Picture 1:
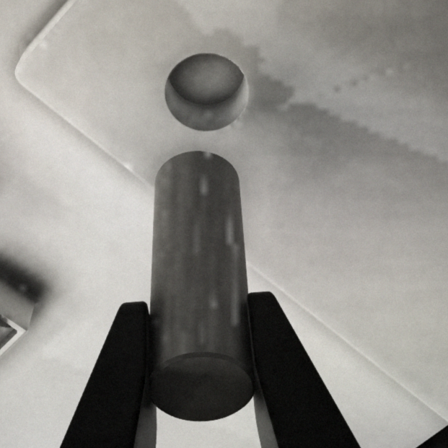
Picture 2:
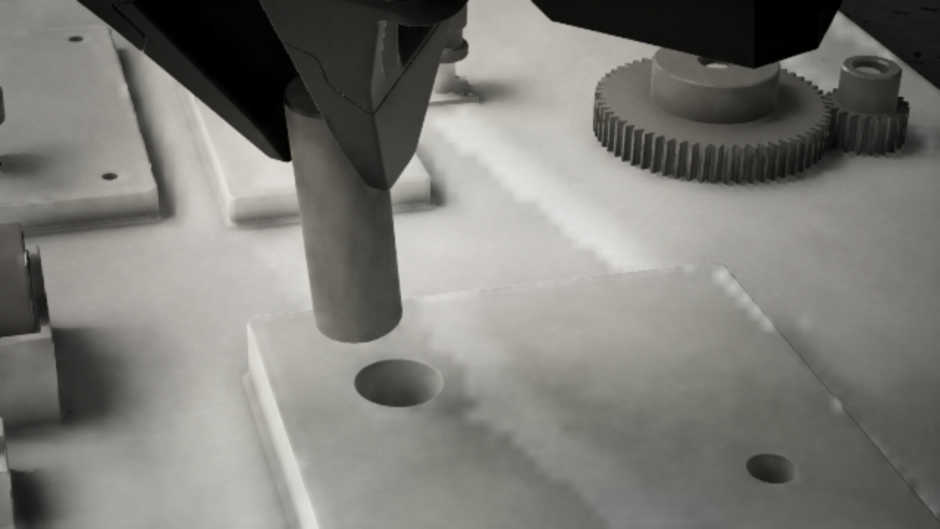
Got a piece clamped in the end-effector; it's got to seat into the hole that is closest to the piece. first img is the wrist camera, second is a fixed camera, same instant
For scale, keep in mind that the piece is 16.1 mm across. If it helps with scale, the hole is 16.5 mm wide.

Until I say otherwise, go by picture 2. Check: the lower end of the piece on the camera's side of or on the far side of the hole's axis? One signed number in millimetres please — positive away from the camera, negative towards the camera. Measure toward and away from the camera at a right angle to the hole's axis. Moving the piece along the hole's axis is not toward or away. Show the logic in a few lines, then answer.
Picture 2: leading end at (358, 316), hole at (398, 382)
Picture 1: leading end at (197, 183), hole at (206, 93)
Let g be the gap along the axis, d the offset away from picture 2's camera, and s the offset to the right in picture 2
s ≈ -7.5 mm
In picture 2 it looks 11.9 mm out along the axis: 0.84 g + 0.54 d + 0.01 s = 11.9
In picture 1 it looks 17.0 mm out along the axis: 0.38 g - 0.79 d - 0.49 s = 17.0
Solving: g = 19.2 mm, d = -7.6 mm
Final answer: -7.6
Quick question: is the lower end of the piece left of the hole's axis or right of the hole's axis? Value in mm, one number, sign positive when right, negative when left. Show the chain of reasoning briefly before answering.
Leading end at (358, 316), hole at (398, 382)
Gap along the axis ≈ 19.2 mm
Pushed straight in, it lands at (359, 404)
Its miss has a component of 39.7 px left
Scale that way ≈ 5.26 px/mm
Offset = 39.7 / 5.26 = 7.5 mm
Final answer: -7.5
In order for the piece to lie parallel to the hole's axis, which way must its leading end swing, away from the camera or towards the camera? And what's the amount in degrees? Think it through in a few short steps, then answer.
If it were straight, the piece would be seen about 59° from end-on
It's seen about 51° from end-on
Its rear end leans 59 - 51 = 8° towards the camera, so its leading end points away from the camera
Final answer: Towards, 8°
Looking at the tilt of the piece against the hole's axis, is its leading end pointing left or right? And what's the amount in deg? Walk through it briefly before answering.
Leading end at (358, 316)
30 mm back along its center line: (342, 183)
If it were straight, that would be at (358, 169)
The difference has a component of 15.4 px left
At about 5.76 px/mm, that's 15.4 / 5.76 = 2.7 mm
Its rear end leans asin(2.7 / 30) = 5° that way, so its leading end points right
Final answer: Right, 5°
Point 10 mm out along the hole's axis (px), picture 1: (207, 112)
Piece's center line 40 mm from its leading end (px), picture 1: (200, 343)
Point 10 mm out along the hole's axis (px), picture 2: (399, 337)
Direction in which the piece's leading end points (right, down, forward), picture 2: [0.06, 0.79, 0.62]
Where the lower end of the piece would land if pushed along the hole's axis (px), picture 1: (197, 140)
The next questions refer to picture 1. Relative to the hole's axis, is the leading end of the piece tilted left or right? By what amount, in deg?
Left, 1°
